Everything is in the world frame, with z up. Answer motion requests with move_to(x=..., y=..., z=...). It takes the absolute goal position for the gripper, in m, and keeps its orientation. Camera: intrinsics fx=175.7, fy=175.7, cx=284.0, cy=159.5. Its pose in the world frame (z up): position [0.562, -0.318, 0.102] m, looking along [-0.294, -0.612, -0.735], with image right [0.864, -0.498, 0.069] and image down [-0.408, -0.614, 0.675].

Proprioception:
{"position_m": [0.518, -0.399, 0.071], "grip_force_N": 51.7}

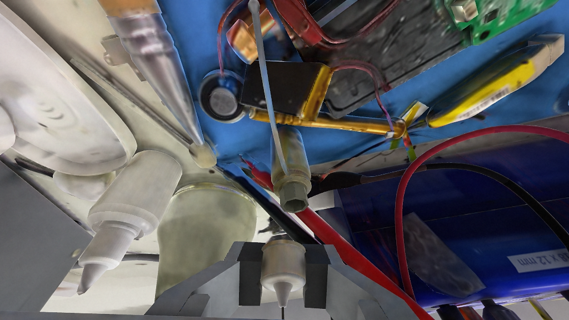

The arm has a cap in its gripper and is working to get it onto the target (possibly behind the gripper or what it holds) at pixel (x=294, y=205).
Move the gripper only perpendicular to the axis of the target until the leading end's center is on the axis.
move_to(x=0.528, y=-0.394, z=0.071)
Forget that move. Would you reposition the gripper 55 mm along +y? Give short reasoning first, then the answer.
Now at [0.518, -0.399, 0.071]
Move by [0.000, 0.055, 0.000]
x: 0.518 + 0.000 = 0.518
y: -0.399 + 0.055 = -0.344
z: 0.071 + 0.000 = 0.071
=> move_to(x=0.518, y=-0.344, z=0.071)
